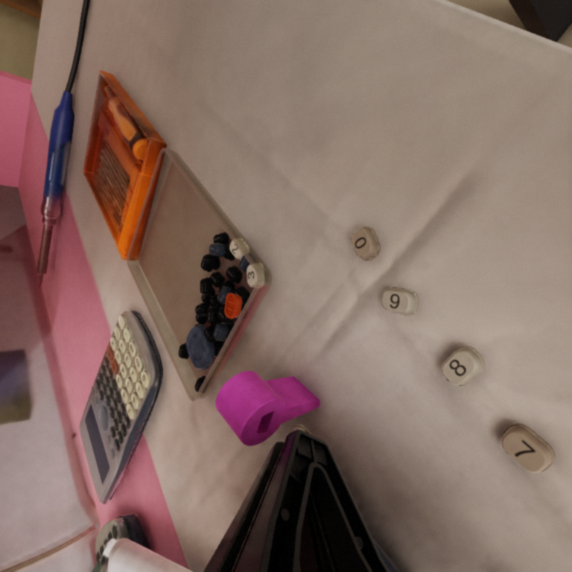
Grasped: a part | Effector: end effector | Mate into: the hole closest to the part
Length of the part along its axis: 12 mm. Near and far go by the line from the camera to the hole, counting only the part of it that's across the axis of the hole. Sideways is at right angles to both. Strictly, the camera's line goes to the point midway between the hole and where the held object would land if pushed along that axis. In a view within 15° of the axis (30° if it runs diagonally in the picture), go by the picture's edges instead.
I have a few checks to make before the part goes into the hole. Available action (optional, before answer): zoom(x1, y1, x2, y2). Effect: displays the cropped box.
zoom(250, 370, 350, 470)
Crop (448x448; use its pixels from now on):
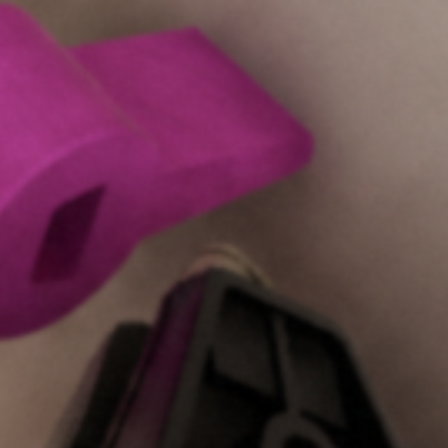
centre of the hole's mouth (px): (65,238)
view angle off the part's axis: 84°
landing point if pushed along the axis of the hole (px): (142,228)

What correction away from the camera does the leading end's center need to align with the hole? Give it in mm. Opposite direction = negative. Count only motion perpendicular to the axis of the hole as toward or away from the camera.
-7.4

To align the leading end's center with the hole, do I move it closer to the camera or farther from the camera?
closer

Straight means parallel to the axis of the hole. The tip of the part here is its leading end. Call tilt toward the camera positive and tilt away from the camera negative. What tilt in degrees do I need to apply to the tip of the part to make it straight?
-21°
